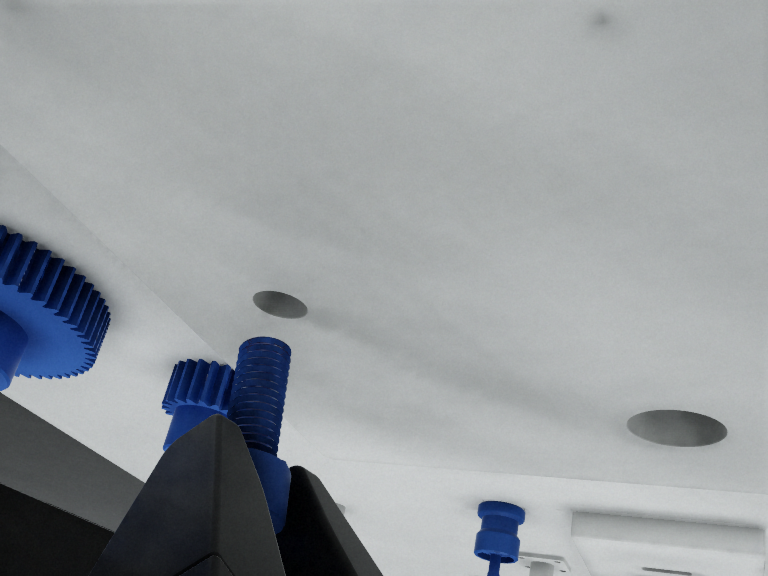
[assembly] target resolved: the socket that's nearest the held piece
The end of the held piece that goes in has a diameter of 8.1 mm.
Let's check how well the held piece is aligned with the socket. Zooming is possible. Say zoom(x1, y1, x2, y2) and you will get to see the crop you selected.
zoom(170, 220, 440, 490)
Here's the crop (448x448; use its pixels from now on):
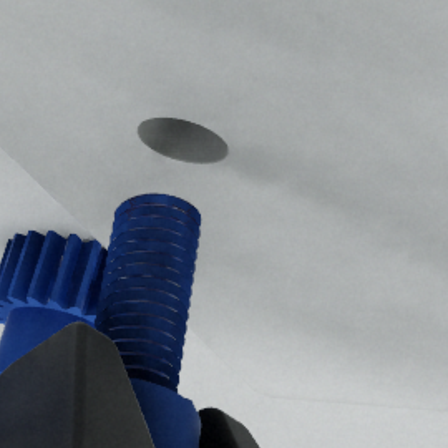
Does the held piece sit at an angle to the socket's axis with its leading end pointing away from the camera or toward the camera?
away
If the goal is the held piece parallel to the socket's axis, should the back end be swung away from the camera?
yes
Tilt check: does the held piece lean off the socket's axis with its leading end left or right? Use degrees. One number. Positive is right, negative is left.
-6
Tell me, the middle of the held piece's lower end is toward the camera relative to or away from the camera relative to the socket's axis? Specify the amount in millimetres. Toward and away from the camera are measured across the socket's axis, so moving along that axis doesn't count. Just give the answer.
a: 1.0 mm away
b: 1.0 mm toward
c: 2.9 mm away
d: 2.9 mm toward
d
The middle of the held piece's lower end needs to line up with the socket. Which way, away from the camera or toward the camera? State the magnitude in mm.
2.9 mm away
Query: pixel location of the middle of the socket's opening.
(182, 142)
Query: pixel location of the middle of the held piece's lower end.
(158, 217)
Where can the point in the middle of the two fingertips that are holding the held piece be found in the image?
(140, 396)
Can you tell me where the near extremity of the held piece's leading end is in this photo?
(164, 192)
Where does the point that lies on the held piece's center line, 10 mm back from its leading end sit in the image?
(143, 309)
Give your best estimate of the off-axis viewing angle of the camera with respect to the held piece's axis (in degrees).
55
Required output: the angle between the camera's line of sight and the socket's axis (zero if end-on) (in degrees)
65
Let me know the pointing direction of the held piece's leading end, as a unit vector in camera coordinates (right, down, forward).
[0.05, -0.77, 0.64]
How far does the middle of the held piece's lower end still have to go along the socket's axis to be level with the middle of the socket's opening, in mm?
9.6 mm
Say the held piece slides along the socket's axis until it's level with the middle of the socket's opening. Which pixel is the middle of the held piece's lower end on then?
(183, 129)
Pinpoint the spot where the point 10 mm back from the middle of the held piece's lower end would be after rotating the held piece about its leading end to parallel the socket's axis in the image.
(130, 316)
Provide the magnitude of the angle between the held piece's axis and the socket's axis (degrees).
14
